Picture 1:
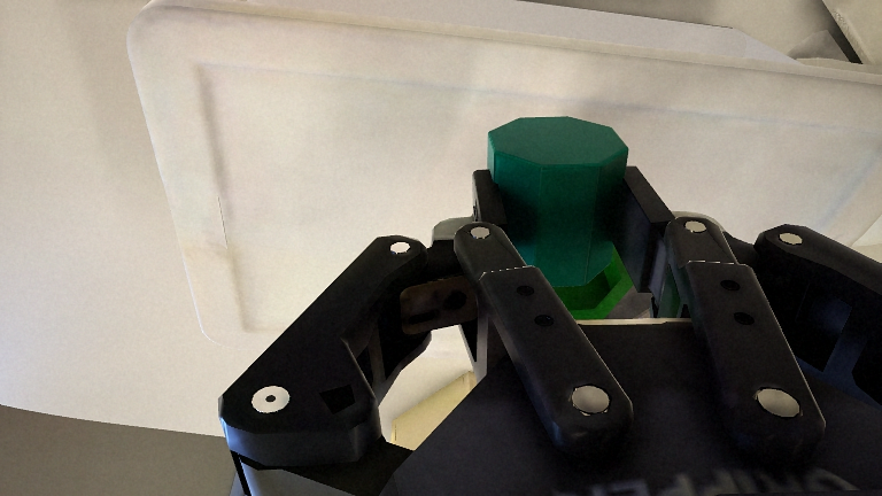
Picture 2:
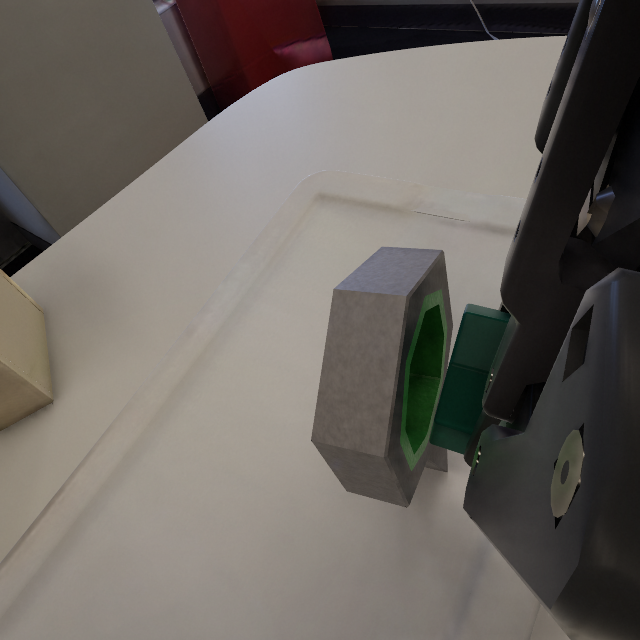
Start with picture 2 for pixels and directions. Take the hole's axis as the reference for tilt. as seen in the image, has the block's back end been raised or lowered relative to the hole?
it's been lowered.

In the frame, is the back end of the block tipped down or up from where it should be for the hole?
down

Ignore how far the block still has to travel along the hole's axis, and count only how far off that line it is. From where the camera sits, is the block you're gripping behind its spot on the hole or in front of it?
Behind

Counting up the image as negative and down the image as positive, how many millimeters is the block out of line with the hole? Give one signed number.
-2.5 mm

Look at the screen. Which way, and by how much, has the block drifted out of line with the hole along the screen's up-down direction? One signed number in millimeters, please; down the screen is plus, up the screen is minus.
-2.5 mm

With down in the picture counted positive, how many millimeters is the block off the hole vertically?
-2.5 mm

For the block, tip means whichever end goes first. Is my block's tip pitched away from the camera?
No.

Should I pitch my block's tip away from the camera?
Yes.
